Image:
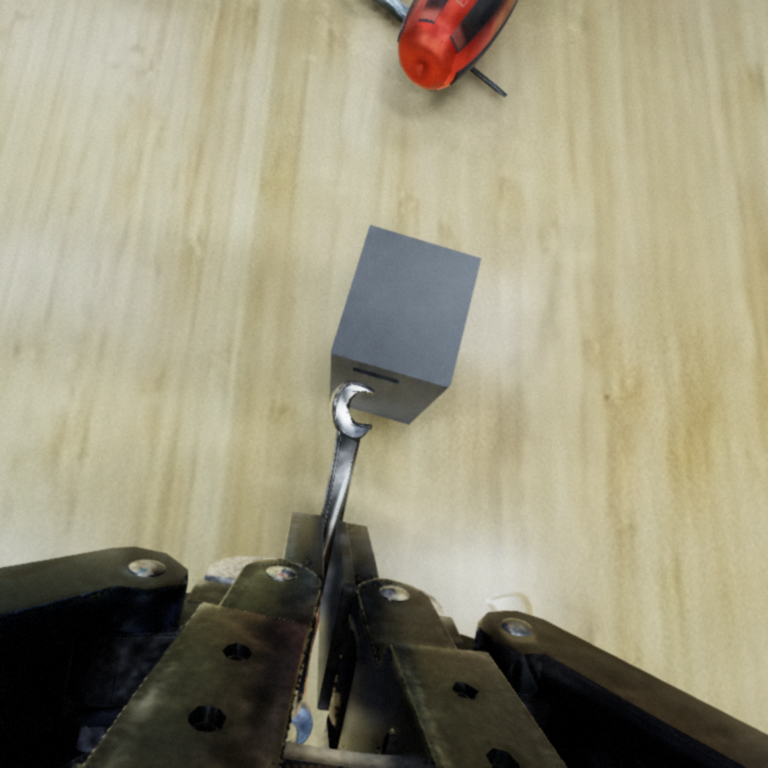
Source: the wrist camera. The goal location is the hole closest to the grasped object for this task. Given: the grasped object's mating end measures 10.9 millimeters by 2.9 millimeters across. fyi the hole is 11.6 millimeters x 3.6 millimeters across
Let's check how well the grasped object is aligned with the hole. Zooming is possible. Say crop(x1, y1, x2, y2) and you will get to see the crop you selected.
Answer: crop(190, 300, 460, 570)
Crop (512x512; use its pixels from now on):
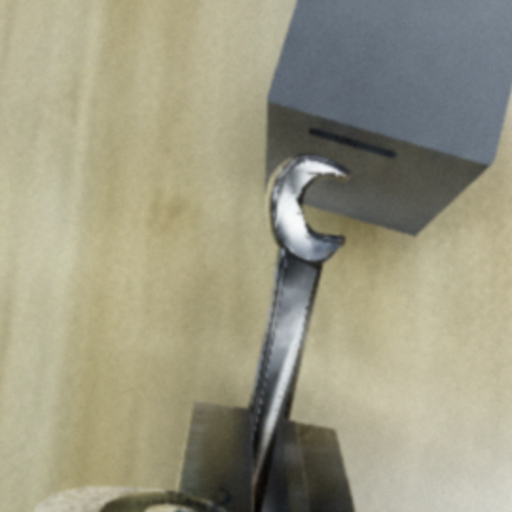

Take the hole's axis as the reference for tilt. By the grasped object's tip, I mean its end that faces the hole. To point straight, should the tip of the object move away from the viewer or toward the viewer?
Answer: away

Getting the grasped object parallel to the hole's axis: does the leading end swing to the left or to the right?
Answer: right

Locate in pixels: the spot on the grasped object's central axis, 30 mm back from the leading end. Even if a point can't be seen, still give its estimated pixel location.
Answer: (270, 393)

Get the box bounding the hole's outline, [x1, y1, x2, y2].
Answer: [309, 128, 397, 158]

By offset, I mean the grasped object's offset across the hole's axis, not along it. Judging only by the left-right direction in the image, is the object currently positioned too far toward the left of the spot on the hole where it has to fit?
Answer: Yes

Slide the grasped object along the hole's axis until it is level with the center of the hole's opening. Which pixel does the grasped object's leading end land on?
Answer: (328, 129)

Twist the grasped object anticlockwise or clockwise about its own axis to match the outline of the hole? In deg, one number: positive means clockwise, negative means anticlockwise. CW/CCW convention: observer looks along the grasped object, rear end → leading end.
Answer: -16

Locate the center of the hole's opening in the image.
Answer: (353, 143)

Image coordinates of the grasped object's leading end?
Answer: (321, 155)

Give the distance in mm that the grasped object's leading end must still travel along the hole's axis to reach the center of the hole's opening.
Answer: 3.5 mm

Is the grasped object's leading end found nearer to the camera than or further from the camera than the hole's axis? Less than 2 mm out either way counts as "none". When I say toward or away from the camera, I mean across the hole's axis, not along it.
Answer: nearer
